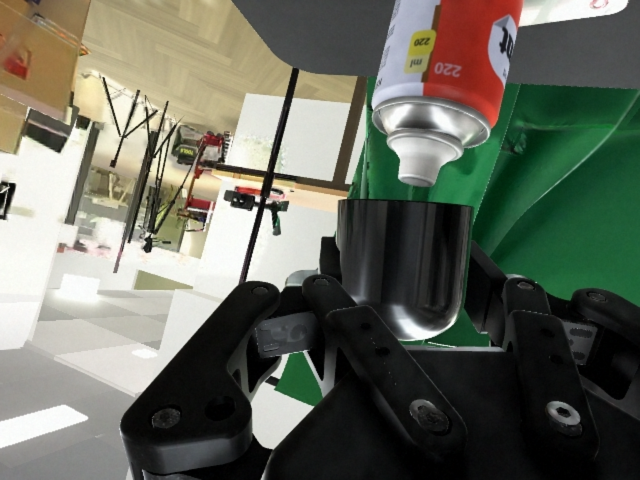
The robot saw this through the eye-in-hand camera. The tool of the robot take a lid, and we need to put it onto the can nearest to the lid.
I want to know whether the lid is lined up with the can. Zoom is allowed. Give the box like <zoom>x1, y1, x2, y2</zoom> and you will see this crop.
<zoom>300, 160, 520, 380</zoom>
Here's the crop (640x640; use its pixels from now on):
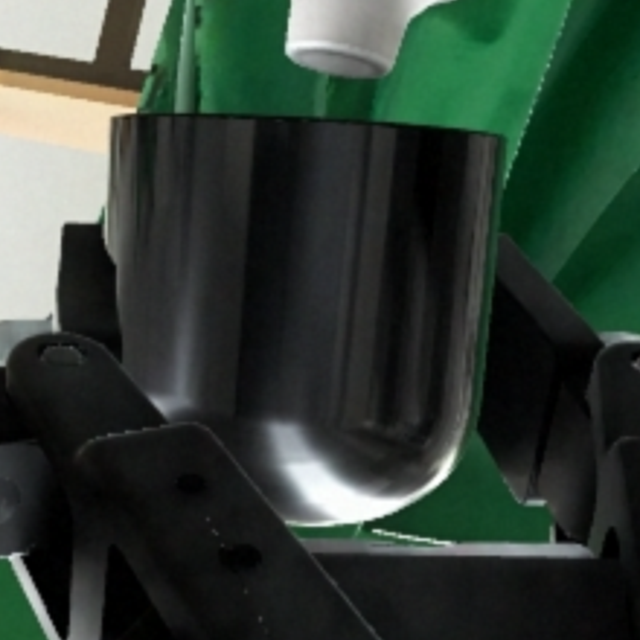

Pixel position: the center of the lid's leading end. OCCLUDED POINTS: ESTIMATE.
(301, 128)

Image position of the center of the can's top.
(336, 64)

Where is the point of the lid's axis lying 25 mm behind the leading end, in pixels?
(288, 307)

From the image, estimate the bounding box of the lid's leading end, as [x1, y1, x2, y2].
[109, 112, 507, 141]

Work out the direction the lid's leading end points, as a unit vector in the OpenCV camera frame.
[0.06, -1.00, -0.05]

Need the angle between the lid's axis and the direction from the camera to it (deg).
87

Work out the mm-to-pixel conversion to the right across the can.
7.0

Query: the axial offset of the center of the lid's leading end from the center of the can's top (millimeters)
12.0

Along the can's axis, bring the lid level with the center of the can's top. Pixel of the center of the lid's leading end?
(321, 45)

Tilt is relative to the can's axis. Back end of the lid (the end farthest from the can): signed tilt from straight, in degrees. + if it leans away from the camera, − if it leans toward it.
8°

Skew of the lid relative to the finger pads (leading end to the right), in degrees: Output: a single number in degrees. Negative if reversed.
2

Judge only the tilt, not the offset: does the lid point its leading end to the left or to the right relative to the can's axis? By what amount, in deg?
9 degrees left

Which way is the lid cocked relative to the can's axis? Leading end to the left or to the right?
left

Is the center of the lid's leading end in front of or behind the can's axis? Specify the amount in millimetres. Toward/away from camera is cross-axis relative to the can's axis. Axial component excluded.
9.2 mm in front

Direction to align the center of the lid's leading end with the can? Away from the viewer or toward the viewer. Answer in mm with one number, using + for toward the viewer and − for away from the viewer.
-9.2
